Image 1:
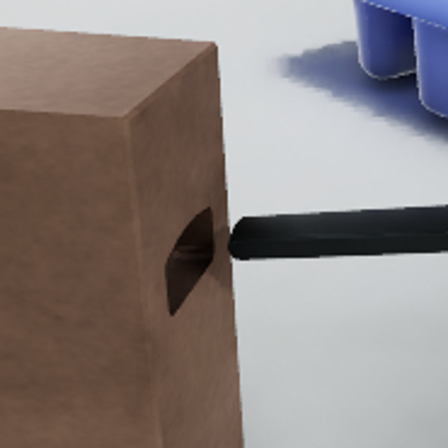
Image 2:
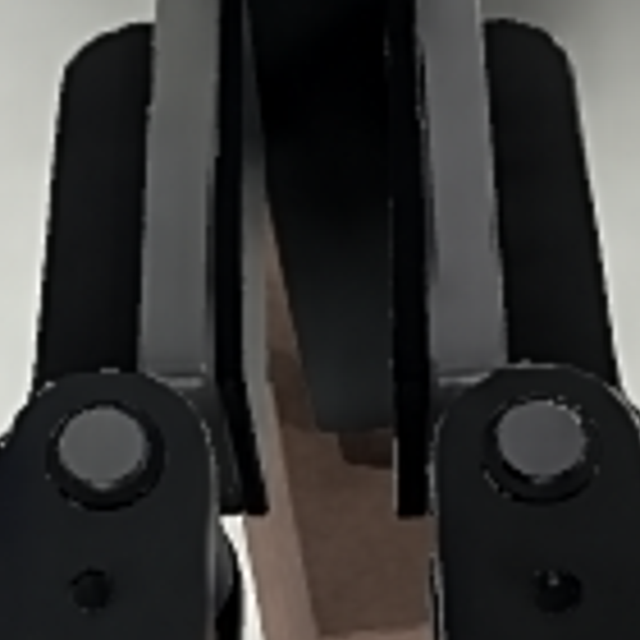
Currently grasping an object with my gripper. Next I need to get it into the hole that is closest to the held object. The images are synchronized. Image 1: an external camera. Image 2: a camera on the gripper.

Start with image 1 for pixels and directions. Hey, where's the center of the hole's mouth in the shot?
[191, 255]
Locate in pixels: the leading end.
[230, 237]
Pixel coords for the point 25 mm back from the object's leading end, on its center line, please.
[408, 227]
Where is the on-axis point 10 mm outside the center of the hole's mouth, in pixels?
[265, 261]
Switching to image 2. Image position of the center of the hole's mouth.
[407, 431]
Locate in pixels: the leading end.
[356, 422]
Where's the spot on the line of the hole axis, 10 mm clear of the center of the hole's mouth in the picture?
[422, 392]
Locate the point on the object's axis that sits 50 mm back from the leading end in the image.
[338, 205]
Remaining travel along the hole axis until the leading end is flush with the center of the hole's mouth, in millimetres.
3.1 mm
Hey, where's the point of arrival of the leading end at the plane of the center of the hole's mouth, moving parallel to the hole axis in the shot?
[352, 434]
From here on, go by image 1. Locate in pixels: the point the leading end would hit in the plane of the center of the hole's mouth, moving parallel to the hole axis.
[208, 236]
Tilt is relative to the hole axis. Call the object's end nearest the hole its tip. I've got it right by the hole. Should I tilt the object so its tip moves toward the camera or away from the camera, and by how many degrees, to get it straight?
Tip away from the camera, 8.7°
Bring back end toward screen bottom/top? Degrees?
Toward screen bottom, 7.3°
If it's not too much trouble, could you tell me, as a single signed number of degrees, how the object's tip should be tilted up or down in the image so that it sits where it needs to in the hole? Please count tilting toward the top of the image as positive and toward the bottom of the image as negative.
+7.3°
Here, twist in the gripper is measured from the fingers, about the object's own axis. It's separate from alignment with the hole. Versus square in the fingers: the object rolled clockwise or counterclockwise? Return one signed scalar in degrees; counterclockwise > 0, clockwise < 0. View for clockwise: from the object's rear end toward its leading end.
2.3
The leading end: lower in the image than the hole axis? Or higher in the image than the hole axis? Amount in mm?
Higher, 2.9 mm
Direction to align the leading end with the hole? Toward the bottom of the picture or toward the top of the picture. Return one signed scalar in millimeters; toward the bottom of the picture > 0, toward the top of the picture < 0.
2.9
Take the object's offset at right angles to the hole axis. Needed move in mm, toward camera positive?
6.1 mm
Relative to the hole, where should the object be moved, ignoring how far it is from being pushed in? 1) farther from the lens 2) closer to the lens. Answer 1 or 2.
2
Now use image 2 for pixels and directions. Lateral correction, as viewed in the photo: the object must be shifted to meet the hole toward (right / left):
Right
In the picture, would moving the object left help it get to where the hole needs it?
No
